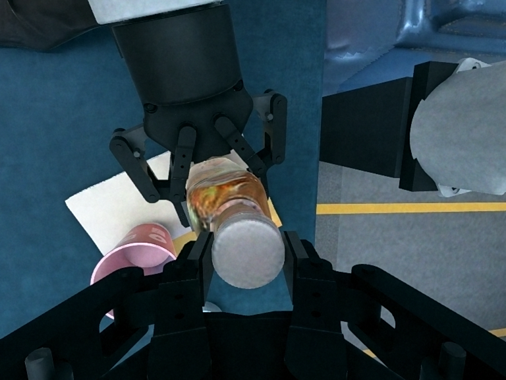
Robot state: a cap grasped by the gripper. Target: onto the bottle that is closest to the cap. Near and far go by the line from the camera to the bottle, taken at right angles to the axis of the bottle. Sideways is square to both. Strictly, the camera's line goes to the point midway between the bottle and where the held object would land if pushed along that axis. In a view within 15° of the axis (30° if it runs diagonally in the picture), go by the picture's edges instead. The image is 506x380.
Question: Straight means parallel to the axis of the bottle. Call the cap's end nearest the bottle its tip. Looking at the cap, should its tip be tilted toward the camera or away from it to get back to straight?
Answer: toward

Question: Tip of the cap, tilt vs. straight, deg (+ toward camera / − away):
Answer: -6.2°

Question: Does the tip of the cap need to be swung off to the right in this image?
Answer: No.

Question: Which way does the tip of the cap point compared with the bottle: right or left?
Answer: Right
